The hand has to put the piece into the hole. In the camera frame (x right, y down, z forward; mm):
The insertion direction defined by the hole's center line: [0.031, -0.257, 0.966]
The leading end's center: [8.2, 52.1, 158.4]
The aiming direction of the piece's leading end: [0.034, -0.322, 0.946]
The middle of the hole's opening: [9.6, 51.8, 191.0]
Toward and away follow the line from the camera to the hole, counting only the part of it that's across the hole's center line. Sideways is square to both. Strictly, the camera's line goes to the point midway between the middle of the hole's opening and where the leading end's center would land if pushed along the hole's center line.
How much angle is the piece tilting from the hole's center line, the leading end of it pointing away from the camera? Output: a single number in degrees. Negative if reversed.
-4
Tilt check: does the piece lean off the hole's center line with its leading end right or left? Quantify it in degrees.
0°
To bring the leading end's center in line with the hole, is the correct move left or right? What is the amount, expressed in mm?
right, 0.1 mm
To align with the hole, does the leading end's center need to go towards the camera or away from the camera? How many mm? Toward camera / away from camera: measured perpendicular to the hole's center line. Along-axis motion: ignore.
away, 8.1 mm
